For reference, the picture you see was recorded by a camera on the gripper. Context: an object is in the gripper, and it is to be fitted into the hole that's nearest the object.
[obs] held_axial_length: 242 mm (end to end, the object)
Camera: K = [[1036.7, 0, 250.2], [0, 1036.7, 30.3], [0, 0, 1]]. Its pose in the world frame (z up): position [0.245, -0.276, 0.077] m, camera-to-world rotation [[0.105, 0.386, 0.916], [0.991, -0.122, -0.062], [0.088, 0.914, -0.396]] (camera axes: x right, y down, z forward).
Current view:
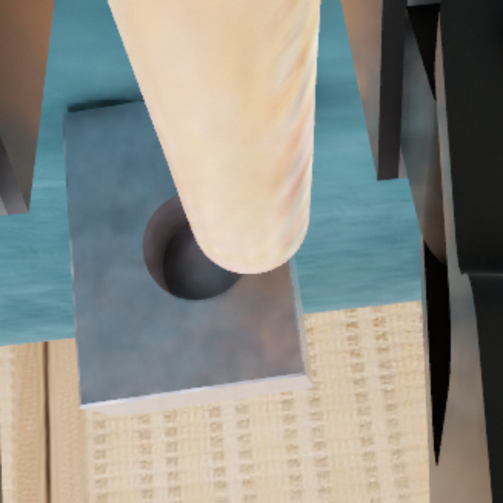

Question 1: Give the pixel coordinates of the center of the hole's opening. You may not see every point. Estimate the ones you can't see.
(197, 243)
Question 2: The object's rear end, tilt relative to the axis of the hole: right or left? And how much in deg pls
right, 4°
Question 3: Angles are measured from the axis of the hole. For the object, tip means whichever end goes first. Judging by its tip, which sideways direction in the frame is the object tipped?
Left
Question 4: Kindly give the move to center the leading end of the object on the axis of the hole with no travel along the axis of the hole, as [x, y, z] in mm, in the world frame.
[0.0, -16.4, -2.0]
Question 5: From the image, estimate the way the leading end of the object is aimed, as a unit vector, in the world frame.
[1.00, -0.07, 0.02]
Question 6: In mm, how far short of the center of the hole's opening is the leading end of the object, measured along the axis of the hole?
Unclear when looking along the axis: roughly 15 to 43 mm. A side view would settle it.
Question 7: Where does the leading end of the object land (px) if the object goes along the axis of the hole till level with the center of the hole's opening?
(263, 243)
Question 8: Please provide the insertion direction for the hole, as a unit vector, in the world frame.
[1.00, 0.00, 0.00]
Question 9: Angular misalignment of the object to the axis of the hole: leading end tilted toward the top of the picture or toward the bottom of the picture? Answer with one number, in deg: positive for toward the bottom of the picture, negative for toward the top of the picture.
2
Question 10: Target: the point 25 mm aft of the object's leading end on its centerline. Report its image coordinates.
(245, 184)
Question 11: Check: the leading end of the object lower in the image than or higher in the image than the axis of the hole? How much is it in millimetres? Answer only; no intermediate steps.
0 mm
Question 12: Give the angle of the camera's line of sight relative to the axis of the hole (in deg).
14°
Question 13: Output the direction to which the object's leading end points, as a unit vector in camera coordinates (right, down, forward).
[0.04, 0.41, 0.91]
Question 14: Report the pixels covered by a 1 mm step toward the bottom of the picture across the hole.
4.0
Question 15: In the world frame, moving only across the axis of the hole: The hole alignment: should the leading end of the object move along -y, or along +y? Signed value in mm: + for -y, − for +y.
16
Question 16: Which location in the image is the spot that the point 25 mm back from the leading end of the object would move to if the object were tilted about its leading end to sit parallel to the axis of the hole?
(237, 188)
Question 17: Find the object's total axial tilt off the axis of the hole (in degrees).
4°
